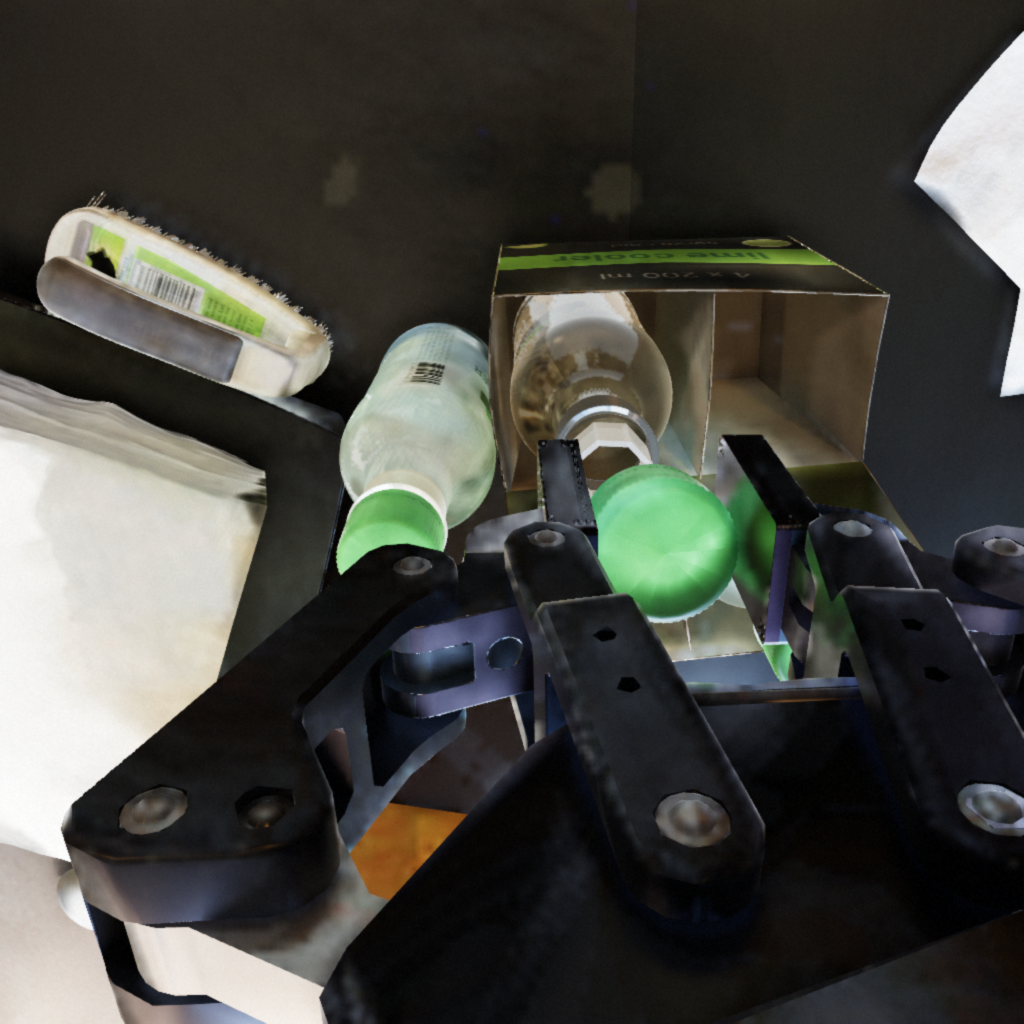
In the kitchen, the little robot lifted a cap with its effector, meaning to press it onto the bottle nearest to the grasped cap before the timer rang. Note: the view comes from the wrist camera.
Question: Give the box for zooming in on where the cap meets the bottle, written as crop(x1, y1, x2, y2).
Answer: crop(470, 310, 780, 620)
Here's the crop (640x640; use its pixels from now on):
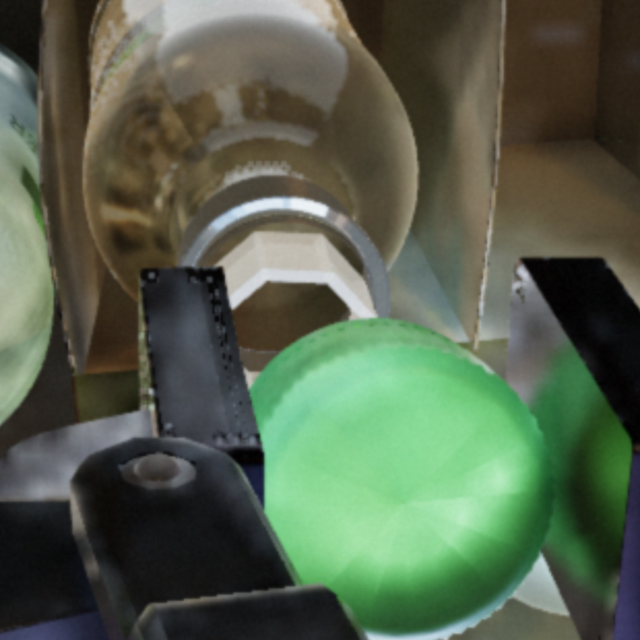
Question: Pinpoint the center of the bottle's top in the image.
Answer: [291, 350]
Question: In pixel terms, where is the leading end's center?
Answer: [370, 459]
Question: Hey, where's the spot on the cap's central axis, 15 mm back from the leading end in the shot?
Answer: [400, 497]
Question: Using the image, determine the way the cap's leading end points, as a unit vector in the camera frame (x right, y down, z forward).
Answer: [-0.02, -0.19, 0.98]
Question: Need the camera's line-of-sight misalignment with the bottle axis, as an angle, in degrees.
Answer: 22°
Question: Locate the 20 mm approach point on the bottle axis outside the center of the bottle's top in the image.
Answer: [308, 422]
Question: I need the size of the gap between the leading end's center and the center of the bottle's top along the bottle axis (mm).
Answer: 45.2 mm
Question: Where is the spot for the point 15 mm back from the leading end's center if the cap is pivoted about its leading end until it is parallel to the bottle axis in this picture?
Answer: [393, 535]
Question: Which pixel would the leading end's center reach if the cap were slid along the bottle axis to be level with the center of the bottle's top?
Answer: [318, 288]
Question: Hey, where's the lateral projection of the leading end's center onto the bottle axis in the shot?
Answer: [335, 533]
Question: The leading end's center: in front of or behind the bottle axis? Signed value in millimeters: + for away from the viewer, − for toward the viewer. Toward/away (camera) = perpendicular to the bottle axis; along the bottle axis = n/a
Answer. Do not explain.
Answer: -6.4
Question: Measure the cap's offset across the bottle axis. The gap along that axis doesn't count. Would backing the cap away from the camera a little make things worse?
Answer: No
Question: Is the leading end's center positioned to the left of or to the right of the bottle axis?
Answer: Right
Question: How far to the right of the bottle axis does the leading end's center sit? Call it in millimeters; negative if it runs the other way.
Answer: 4.8
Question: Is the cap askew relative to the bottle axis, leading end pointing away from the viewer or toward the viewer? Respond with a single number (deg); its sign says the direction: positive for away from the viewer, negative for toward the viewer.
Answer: 12
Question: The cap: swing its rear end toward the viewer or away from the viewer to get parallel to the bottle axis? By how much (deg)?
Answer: Away, 12°
